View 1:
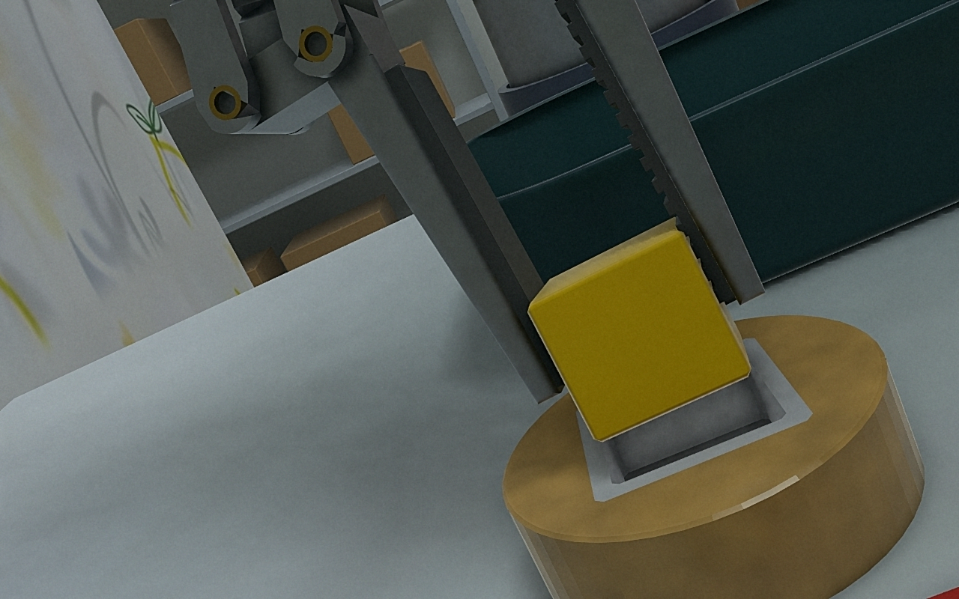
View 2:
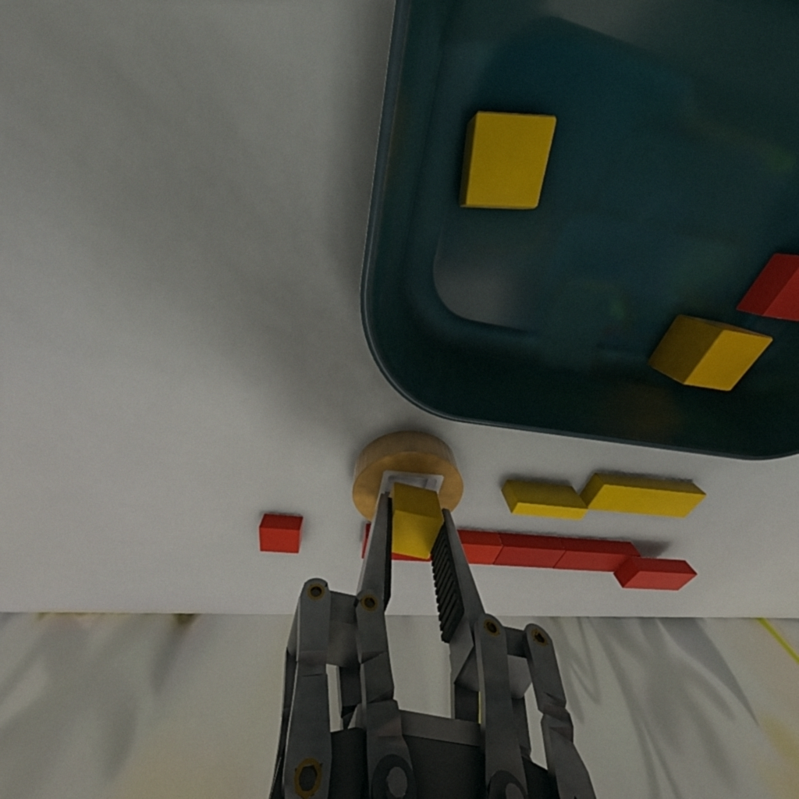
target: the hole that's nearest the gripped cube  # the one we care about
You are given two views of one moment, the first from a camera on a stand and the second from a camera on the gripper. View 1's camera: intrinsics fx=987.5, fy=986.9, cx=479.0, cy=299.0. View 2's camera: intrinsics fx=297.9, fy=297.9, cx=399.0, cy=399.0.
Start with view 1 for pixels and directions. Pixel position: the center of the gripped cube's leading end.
(673, 388)
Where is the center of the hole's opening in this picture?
(681, 412)
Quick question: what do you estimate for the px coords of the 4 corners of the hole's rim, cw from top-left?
(593, 409), (740, 348), (788, 416), (612, 486)
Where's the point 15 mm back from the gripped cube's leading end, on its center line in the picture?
(636, 315)
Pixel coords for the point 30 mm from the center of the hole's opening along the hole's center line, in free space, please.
(619, 270)
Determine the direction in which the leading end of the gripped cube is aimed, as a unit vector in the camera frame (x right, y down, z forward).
[0.46, 0.88, 0.06]
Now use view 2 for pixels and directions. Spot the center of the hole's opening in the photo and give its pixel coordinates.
(408, 494)
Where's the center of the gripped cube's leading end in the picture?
(409, 504)
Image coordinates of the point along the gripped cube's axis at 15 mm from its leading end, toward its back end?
(410, 521)
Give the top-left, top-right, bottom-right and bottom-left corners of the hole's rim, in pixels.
(388, 474), (437, 479), (426, 513), (380, 509)
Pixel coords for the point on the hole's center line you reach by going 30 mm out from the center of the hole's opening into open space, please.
(412, 536)
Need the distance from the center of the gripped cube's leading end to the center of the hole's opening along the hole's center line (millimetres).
6.0
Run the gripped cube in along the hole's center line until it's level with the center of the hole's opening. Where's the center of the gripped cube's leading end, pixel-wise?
(408, 497)
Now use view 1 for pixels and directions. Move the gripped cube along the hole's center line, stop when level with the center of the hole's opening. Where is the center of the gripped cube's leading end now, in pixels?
(685, 416)
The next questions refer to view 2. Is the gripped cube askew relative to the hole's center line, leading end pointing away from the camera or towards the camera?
away
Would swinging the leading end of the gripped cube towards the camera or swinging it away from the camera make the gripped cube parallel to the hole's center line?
towards
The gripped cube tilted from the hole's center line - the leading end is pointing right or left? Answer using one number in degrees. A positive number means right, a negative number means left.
0
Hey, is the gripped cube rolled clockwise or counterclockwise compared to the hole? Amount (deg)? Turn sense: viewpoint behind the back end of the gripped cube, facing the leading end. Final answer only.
6° clockwise
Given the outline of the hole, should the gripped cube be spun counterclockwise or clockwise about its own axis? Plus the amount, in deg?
6° counterclockwise
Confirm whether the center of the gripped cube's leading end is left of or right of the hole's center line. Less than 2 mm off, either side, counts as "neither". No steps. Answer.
neither
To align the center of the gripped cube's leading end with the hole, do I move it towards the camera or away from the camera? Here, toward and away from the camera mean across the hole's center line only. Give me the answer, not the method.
towards
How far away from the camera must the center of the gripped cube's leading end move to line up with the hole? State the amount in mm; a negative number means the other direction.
-2.2
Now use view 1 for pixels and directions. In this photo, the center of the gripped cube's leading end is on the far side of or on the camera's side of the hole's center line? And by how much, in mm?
2.1 mm to the camera's side
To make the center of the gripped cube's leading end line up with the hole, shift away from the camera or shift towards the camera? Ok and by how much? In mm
2.1 mm away
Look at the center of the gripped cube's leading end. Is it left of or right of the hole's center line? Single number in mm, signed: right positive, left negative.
0.4
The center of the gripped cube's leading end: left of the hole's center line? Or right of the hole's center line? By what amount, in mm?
0.4 mm right
